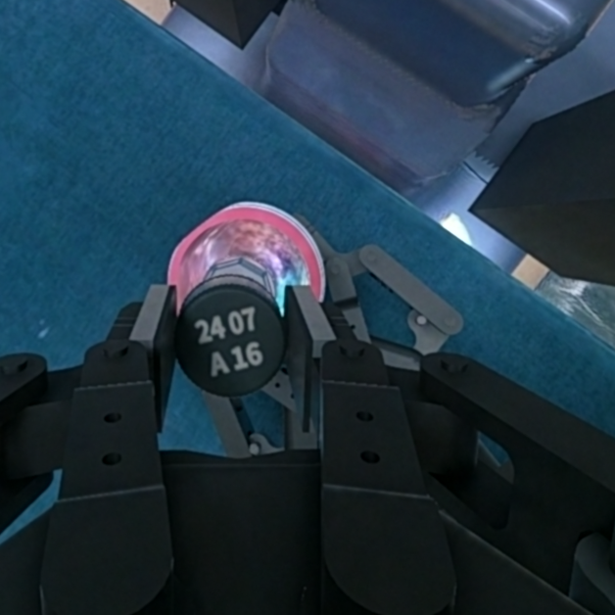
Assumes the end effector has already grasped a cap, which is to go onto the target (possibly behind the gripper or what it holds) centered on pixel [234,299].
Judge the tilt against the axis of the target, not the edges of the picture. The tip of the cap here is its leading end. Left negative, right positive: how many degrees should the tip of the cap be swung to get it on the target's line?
6°
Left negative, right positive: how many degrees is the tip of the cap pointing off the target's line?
-6°
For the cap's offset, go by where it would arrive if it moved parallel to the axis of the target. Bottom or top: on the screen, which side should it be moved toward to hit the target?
top
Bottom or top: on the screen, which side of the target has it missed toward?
bottom
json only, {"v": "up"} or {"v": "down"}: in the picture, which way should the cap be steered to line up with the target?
{"v": "up"}
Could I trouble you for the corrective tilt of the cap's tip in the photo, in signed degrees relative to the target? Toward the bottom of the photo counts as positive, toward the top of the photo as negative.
+3°
